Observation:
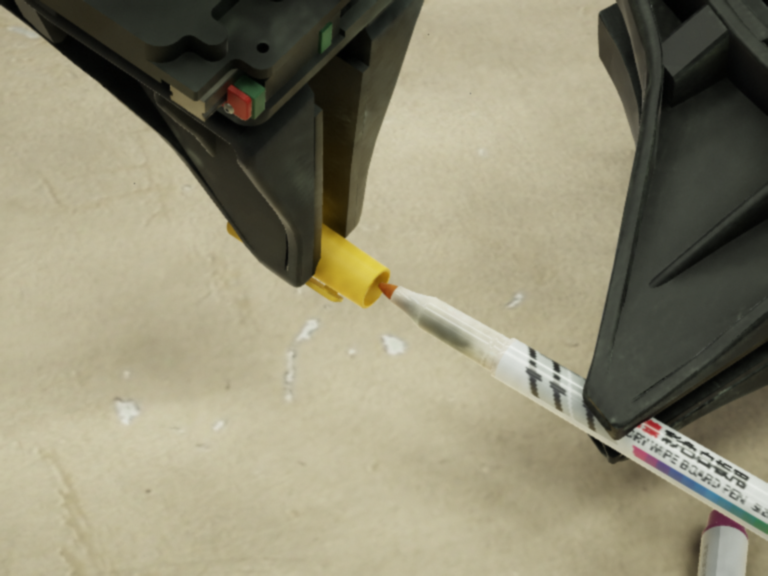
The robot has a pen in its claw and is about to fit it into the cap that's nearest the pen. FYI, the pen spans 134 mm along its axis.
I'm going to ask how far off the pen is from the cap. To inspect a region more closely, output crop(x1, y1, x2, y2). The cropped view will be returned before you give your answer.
crop(340, 220, 490, 370)
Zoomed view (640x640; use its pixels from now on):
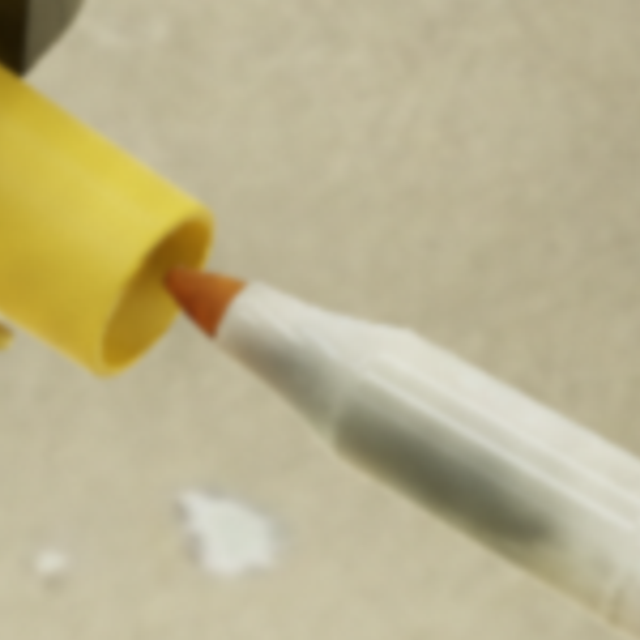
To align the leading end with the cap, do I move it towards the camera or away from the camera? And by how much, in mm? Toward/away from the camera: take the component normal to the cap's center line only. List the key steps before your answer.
Leading end at (167, 275), cap at (154, 293)
Gap along the axis ≈ 0.4 mm
Pushed straight in, it lands at (160, 270)
Its miss has a component of 7.6 px towards the camera
Scale that way ≈ 5.93 px/mm
Offset = 7.6 / 5.93 = 1.3 mm
=> 1.3 mm away
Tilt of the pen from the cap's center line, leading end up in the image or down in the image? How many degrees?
3 degrees down
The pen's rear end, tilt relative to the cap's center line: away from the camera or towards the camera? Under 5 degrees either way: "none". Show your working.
Leading end at (167, 275)
20 mm back along its center line: (478, 457)
If it were straight, that would be at (466, 474)
The difference has a component of 0.9 px away from the camera
At about 5.43 px/mm, that's 0.9 / 5.43 = 0.2 mm
Its rear end leans asin(0.2 / 20) = 1° that way, so its leading end points towards the camera
=> none
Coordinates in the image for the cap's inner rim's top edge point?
(203, 220)
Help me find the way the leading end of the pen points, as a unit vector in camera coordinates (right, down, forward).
[-0.82, -0.48, 0.31]
